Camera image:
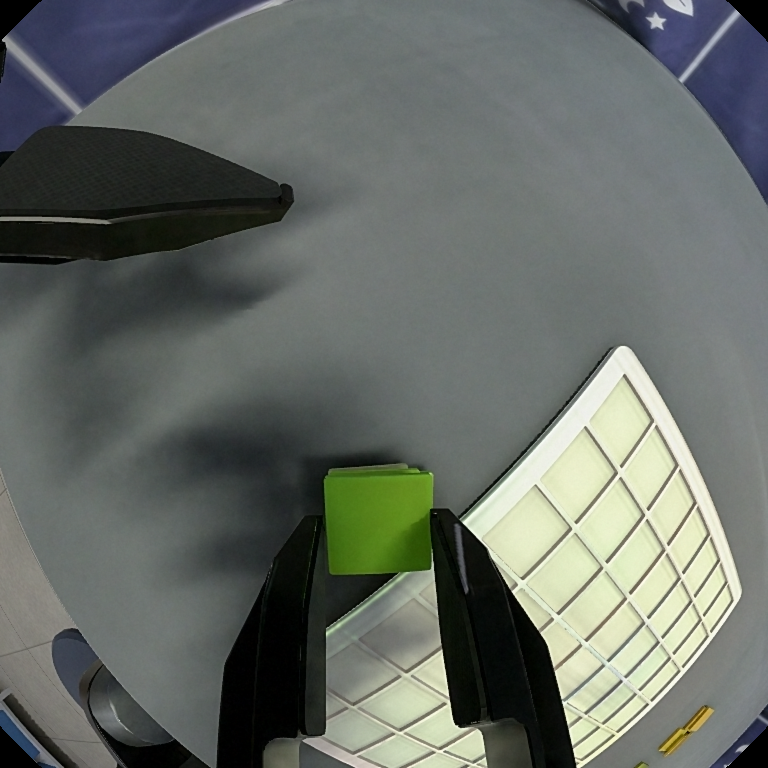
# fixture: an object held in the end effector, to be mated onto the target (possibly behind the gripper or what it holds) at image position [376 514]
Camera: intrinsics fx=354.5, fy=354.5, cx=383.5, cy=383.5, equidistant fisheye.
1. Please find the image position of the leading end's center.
[378, 523]
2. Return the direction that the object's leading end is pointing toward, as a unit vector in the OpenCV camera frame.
[-0.07, 0.06, 1.00]
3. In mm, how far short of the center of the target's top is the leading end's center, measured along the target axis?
14.2 mm
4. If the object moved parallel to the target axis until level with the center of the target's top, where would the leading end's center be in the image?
[376, 508]
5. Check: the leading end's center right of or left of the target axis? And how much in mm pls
Right, 0.3 mm
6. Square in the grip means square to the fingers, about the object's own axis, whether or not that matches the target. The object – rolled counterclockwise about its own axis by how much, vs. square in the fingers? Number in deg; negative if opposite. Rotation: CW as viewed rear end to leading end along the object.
1
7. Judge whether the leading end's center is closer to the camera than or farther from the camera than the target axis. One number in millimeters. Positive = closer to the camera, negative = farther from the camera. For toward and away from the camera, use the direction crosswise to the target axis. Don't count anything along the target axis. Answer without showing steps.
2.0
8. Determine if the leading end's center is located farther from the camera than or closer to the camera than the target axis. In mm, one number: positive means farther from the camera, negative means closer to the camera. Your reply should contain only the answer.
-2.0
